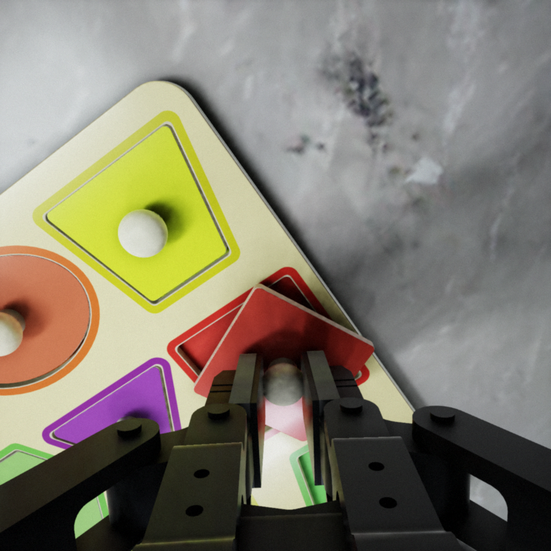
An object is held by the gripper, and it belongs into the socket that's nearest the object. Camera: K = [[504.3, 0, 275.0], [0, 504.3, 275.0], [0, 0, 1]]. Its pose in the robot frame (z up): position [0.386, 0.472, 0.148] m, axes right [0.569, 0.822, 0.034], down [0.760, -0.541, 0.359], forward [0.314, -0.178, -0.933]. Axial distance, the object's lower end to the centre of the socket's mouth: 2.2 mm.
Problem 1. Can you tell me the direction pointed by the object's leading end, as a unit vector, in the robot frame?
[-0.02, 0.03, -1.00]
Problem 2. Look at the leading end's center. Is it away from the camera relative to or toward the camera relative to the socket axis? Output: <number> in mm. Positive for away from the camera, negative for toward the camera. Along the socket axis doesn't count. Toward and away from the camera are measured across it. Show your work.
Leading end at [282, 364], socket at [270, 362]
Gap along the axis ≈ 2.2 mm
Pushed straight in, it lands at [282, 360]
Its miss has a component of 0.4 px toward the camera
Scale that way ≈ 2.71 px/mm
Offset = 0.4 / 2.71 = 0.1 mm
Final answer: -0.1
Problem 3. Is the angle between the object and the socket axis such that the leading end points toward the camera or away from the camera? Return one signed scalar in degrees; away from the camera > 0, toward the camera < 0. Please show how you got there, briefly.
Leading end at [282, 364]
10 mm back along its center line: [283, 382]
If it were straight, that would be at [283, 381]
The difference has a component of 0.9 px away from the camera
At about 2.86 px/mm, that's 0.9 / 2.86 = 0.3 mm
Its tail end leans asin(0.3 / 10) = 2° that way, so its leading end points toward the camera
Final answer: -2
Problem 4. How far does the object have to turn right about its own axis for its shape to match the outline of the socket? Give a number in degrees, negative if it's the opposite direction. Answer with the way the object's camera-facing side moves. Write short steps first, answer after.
Across its leading end, its midline runs from [223, 335] to [338, 391]
Matched to the socket, that would run from [243, 316] to [318, 408]
So it's rolled about 25° left
Final answer: 25
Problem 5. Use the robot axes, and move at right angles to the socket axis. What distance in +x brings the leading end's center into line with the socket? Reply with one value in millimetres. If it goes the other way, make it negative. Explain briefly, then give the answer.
Move right ≈ -3.9 mm, along [0.52, 0.85, 0.00]
Move away from the camera ≈ 0.1 mm, along [0.85, -0.52, 0.00]
x: -3.9 × 0.52 + 0.1 × 0.85 = -1.9 mm
Final answer: -1.9
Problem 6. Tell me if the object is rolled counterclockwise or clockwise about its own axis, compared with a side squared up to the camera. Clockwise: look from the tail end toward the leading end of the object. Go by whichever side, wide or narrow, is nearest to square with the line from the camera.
Clockwise
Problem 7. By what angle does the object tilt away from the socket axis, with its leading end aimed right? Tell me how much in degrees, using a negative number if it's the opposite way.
1
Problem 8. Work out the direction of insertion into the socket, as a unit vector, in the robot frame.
[0.00, 0.00, -1.00]
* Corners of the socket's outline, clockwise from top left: [174, 348], [287, 274], [362, 375], [254, 439]
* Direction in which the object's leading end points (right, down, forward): [-0.02, -0.39, 0.92]
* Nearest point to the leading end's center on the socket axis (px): [270, 365]
